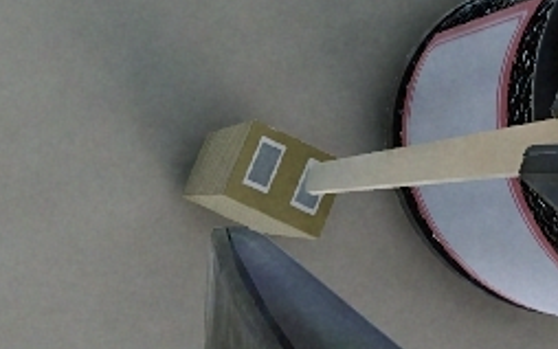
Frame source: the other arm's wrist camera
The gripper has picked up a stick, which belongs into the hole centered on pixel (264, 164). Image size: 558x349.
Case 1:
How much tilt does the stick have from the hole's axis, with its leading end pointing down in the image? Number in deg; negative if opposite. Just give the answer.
1
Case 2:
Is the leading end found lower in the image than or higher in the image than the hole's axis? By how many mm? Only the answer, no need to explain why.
lower, 3.4 mm
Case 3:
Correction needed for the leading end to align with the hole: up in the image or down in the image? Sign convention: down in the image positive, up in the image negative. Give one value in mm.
-3.4
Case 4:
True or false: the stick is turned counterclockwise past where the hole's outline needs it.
True
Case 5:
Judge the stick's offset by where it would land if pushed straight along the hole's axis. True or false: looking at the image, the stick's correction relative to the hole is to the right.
False
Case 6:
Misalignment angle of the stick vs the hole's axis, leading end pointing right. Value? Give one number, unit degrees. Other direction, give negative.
1
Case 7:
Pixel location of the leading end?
(310, 179)
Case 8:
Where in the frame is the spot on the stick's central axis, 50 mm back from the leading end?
(388, 168)
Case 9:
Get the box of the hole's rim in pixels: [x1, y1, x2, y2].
[247, 141, 282, 188]
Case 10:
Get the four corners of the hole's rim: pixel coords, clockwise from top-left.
(262, 141), (282, 150), (266, 188), (247, 179)
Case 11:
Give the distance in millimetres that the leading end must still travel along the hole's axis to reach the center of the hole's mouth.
Unclear when looking along the axis: about 8 to 36 mm. A side view would help.
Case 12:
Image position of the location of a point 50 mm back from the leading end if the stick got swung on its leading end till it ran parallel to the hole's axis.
(394, 174)
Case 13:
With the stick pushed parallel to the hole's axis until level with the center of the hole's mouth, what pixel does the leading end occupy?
(289, 180)
